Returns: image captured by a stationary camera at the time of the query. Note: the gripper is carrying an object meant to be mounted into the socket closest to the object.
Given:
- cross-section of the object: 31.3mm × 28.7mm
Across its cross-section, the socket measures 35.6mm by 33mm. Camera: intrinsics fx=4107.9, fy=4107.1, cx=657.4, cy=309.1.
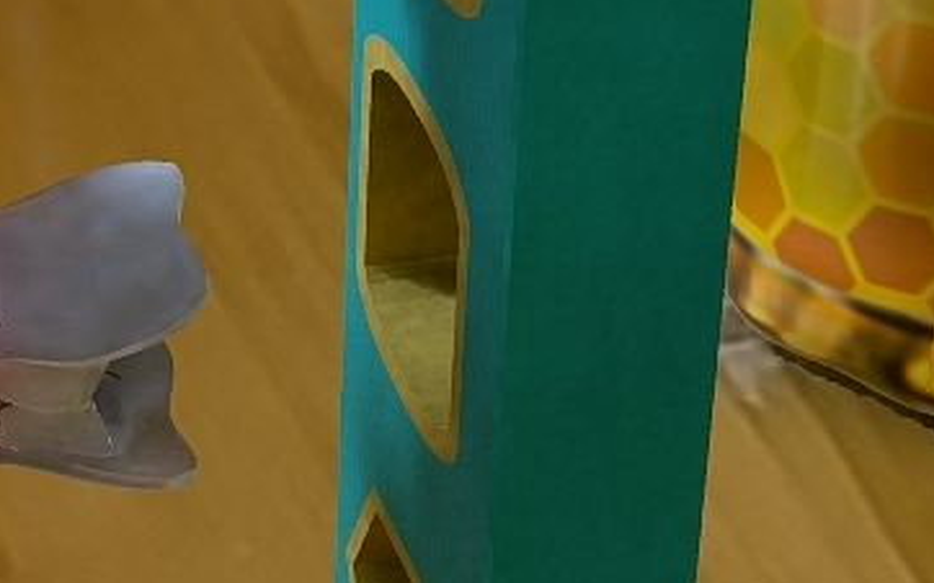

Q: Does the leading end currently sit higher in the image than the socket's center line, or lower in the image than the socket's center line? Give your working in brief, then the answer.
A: Leading end at (190, 322), socket at (409, 247)
Gap along the axis ≈ 25.2 mm
Pushed straight in, it lands at (408, 291)
Its miss has a component of 43.6 px down in the image
Scale that way ≈ 8.9 px/mm
Offset = 43.6 / 8.9 = 4.9 mm
Answer: Lower

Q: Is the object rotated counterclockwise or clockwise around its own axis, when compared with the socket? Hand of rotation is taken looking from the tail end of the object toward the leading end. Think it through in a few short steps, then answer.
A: Across its leading end, its midline runs from (184, 424) to (197, 216)
Matched to the socket, that would run from (187, 436) to (193, 204)
So it's rolled about 8° clockwise
Answer: Clockwise

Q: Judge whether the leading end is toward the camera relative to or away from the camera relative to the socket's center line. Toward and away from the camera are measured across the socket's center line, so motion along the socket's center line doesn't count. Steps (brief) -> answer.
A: Leading end at (190, 322), socket at (409, 247)
Gap along the axis ≈ 25.2 mm
Pushed straight in, it lands at (408, 291)
Its miss has a component of 7.9 px away from the camera
Scale that way ≈ 2.35 px/mm
Offset = 7.9 / 2.35 = 3.4 mm
Answer: Away

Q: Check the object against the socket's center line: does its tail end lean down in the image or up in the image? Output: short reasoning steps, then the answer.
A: Leading end at (190, 322)
10 mm back along its center line: (100, 329)
If it were straight, that would be at (102, 334)
The difference has a component of 5.3 px up in the image
At about 9.08 px/mm, that's 5.3 / 9.08 = 0.6 mm
Its tail end leans asin(0.6 / 10) = 3° that way, so its leading end points down in the image
Answer: Up

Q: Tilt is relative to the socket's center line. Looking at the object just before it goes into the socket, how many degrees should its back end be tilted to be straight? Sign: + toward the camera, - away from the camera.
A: +3°

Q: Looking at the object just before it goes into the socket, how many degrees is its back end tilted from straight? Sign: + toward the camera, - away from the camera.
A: -3°
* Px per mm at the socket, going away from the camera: 2.4
